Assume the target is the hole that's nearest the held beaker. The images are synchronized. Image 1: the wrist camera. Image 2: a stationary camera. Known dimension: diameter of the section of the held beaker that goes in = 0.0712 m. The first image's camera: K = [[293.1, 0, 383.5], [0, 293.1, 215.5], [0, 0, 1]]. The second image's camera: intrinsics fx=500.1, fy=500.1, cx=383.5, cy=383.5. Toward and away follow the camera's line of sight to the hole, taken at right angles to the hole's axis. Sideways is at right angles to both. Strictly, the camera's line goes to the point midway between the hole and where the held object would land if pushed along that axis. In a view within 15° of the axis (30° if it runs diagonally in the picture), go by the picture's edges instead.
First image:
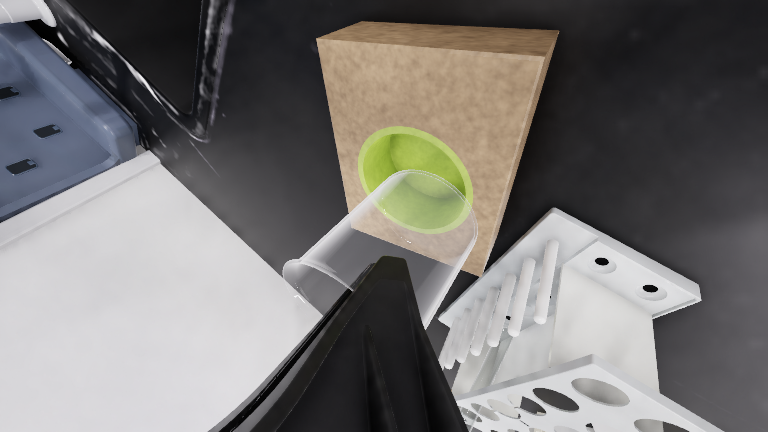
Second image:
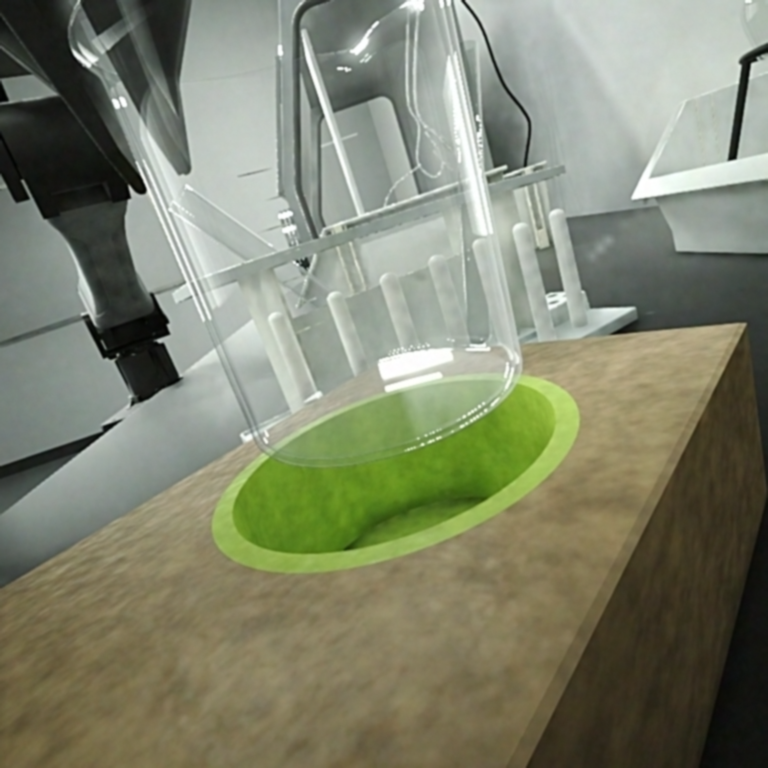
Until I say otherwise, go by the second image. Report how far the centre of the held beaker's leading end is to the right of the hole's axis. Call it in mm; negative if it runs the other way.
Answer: +3.5

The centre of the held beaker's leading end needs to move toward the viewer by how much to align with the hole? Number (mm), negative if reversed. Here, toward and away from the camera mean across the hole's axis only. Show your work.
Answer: The second image: leading end at (387, 398), hole at (388, 445)
The first image: leading end at (426, 215), hole at (410, 186)
Let g be the gap along the axis, d the offset away from the second image's camera, and s the offset to the right in the second image
s ≈ 3.5 mm
In the second image it looks 11.9 mm out along the axis: 0.92 g + 0.39 d - 0.01 s = 11.9
In the first image it looks 20.3 mm across the axis (right is positive): 0.98 d - 0.21 s = 20.3
Solving: g = 3.9 mm, d = 21.5 mm
Answer: +21.5

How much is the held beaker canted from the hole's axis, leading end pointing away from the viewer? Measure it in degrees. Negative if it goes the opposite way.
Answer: +4

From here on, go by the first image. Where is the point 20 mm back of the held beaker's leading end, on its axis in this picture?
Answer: (411, 233)

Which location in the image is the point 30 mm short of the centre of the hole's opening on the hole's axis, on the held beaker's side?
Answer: (388, 214)

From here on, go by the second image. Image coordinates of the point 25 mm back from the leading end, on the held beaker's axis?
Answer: (360, 308)

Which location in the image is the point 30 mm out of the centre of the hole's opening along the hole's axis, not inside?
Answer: (344, 320)

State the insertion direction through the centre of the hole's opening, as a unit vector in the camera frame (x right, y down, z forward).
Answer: [0.31, 0.91, 0.27]

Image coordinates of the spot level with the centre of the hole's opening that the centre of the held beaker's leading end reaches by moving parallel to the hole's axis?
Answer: (392, 411)

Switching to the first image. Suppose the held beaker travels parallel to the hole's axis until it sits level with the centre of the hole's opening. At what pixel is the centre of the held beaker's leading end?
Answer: (429, 211)
